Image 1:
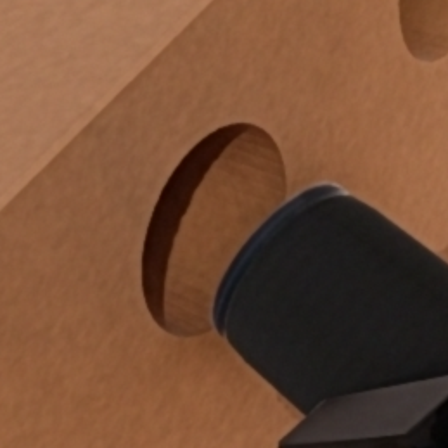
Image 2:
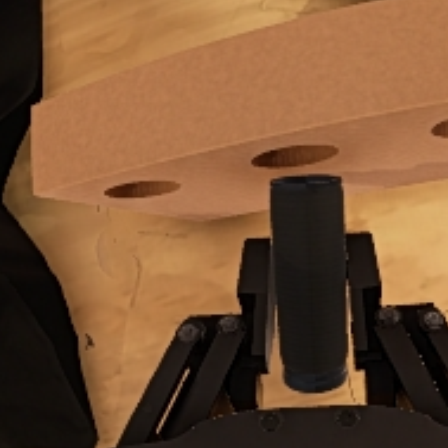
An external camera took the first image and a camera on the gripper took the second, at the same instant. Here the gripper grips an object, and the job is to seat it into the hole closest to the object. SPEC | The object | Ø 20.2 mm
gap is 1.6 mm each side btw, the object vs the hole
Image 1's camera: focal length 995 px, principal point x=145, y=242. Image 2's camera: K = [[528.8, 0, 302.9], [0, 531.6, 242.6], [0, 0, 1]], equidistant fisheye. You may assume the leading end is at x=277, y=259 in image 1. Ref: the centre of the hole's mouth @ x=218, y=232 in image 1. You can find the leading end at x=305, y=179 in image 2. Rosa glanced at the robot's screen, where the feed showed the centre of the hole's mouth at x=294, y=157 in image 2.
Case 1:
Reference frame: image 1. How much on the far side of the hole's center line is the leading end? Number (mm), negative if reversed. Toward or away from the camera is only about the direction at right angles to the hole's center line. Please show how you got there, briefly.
Image 1: leading end at x=277, y=259, hole at x=218, y=232
Image 2: leading end at x=305, y=179, hole at x=294, y=157
Let g be the gap along the axis, d the offset away from image 1's camera, and s the offset downward in image 1
s ≈ 0.3 mm
In image 1 it looks 6.6 mm out along the axis: 0.83 g + 0.56 d = 6.6
In image 2 it looks 2.1 mm across the axis (right is positive): 0.73 d - 0.68 s = 2.1
Solving: g = 5.8 mm, d = 3.2 mm
Final answer: 3.2
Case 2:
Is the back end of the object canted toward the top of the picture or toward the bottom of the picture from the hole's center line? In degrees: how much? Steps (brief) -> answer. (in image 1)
Leading end at x=277, y=259
10 mm back along its center line: x=351, y=320
If it were straight, that would be at x=360, y=292
The difference has a component of 29.0 px toward the bottom of the picture
At about 10.24 px/mm, that's 29.0 / 10.24 = 2.8 mm
Its back end leans asin(2.8 / 10) = 16° that way, so its leading end points toward the top of the picture
Final answer: 16° down
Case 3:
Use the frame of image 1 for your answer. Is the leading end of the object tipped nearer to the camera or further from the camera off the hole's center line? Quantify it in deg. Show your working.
If it were straight, the object would be seen about 60° from end-on
It's seen about 70° from end-on
Its back end leans 70 - 60 = 10° further from the camera, so its leading end points nearer to the camera
Final answer: 10° nearer
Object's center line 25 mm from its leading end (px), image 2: x=310, y=269
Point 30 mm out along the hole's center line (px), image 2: x=309, y=270
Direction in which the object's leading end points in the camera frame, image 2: [-0.05, -0.97, -0.24]
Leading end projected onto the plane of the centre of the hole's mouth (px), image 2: x=302, y=158
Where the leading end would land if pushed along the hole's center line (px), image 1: x=233, y=241
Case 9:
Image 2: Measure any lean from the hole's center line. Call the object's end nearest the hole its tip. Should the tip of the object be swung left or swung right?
It should be swung left.
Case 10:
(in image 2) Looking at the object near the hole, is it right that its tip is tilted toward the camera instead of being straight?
Yes
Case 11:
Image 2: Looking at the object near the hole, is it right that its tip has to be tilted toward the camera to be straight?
No
